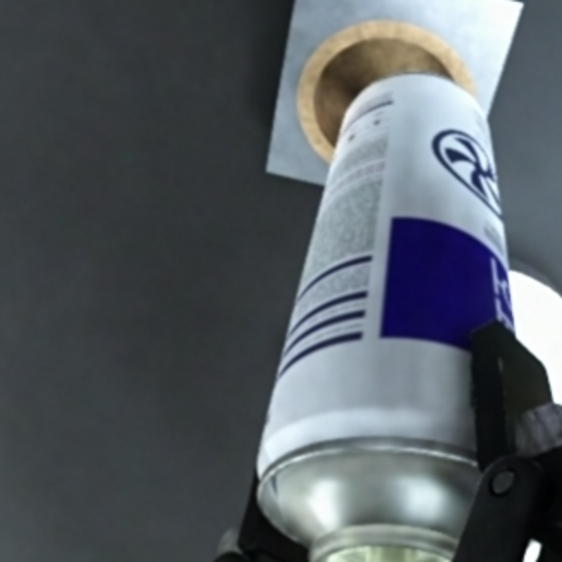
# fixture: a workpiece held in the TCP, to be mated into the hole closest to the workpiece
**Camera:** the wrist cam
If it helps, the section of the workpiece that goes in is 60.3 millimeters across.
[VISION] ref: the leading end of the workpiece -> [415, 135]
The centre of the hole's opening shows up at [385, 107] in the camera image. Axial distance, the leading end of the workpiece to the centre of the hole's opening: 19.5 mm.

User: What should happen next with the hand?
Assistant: Shift the workpiece 13.8 mm to the left and 2.1 mm nearer to the camera. Then guide it straight in.
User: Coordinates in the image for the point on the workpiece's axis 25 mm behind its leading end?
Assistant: [413, 167]
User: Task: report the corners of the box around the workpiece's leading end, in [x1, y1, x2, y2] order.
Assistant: [345, 70, 485, 193]
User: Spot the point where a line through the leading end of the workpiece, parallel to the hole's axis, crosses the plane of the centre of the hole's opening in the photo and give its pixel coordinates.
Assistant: [416, 114]
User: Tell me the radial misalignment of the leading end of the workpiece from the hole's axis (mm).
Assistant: 14.0
